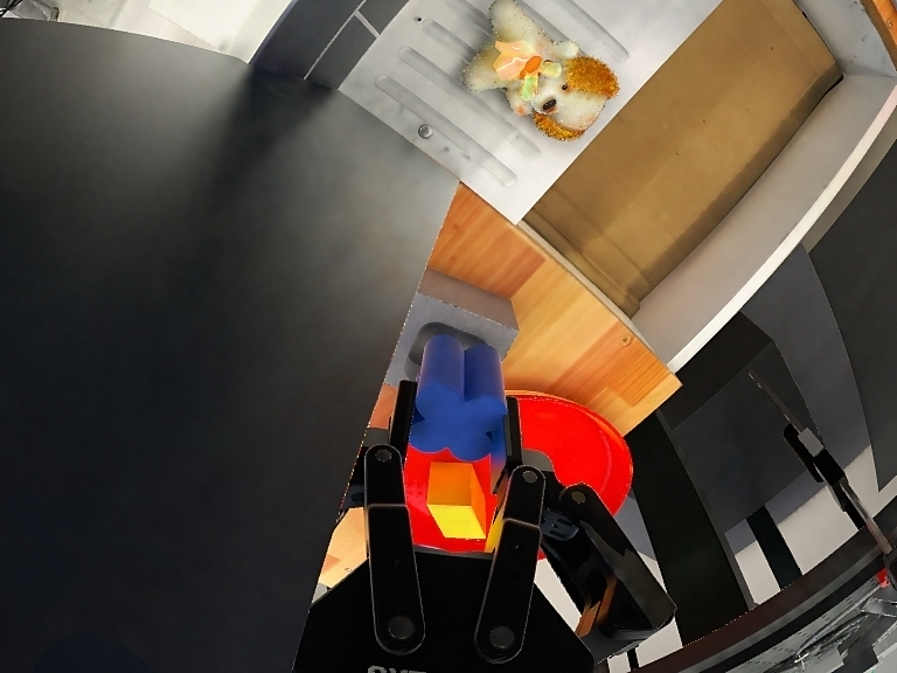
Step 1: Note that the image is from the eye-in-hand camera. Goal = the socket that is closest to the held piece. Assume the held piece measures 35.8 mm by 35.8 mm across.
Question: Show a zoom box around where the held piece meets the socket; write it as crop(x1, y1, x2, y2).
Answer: crop(370, 300, 550, 480)
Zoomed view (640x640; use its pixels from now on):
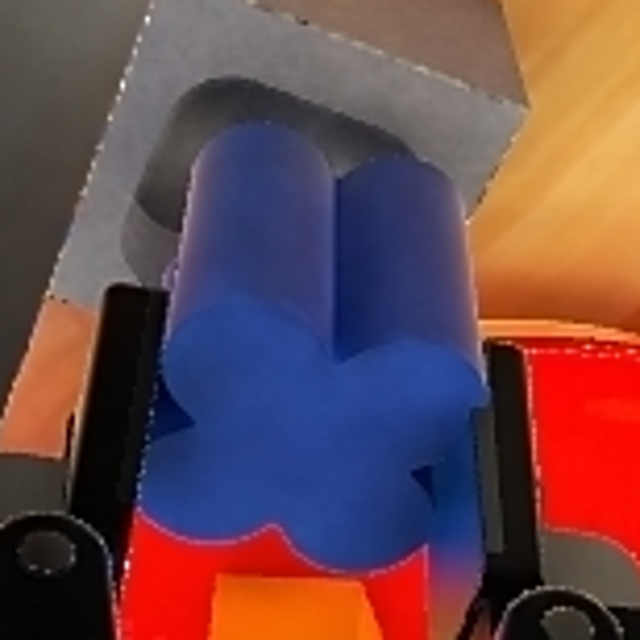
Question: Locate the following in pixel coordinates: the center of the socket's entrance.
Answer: [269, 213]
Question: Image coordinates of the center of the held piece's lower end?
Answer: [310, 254]
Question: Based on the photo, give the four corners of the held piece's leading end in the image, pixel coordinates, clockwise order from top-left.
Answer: [210, 105], [482, 173], [399, 385], [149, 327]
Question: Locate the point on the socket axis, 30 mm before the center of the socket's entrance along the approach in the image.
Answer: [262, 341]
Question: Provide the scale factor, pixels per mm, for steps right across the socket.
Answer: 7.2
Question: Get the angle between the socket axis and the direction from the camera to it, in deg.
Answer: 31°
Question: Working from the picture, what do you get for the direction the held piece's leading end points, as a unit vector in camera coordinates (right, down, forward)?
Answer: [0.03, -0.48, 0.87]
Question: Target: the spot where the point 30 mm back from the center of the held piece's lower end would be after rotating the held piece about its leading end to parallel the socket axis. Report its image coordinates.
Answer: [308, 394]
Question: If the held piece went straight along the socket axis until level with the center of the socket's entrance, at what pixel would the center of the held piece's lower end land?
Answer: [310, 210]
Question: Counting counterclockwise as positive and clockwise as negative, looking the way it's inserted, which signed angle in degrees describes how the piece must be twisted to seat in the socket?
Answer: -7°
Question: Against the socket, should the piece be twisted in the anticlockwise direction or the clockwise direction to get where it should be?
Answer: clockwise
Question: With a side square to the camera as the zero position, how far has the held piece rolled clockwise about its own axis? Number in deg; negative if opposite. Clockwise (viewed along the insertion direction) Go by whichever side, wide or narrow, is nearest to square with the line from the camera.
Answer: 14
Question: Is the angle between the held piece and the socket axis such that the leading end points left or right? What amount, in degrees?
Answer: right, 1°
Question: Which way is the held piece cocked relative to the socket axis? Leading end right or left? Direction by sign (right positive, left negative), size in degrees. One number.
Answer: 1
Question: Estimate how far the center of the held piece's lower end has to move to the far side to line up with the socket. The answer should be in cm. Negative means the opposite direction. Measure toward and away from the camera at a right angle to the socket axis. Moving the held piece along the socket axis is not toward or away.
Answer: 0.07
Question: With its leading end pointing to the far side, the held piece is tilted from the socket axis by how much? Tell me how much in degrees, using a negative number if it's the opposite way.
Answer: -1
